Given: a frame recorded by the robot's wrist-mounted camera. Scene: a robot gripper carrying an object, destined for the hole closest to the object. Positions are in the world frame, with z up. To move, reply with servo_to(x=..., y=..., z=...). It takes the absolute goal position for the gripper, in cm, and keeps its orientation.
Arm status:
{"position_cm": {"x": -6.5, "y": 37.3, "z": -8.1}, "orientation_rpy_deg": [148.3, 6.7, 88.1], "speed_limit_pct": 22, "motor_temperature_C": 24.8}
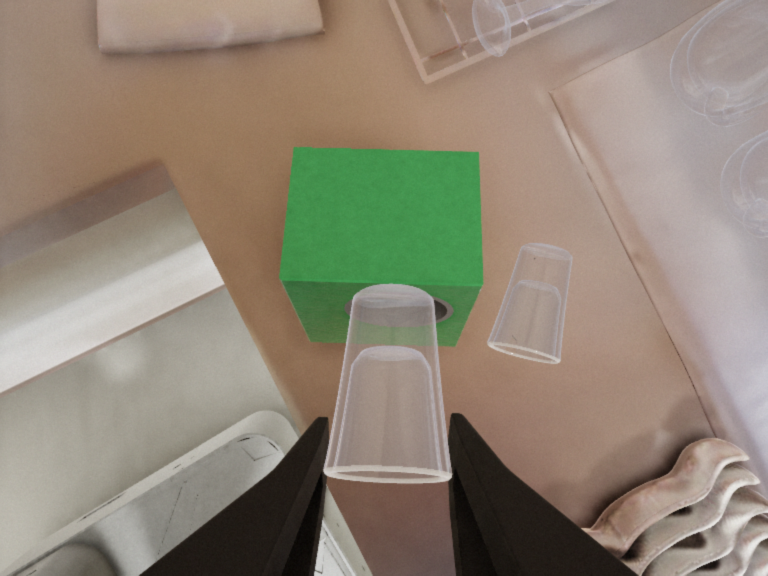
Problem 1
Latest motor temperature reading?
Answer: 24.8 C
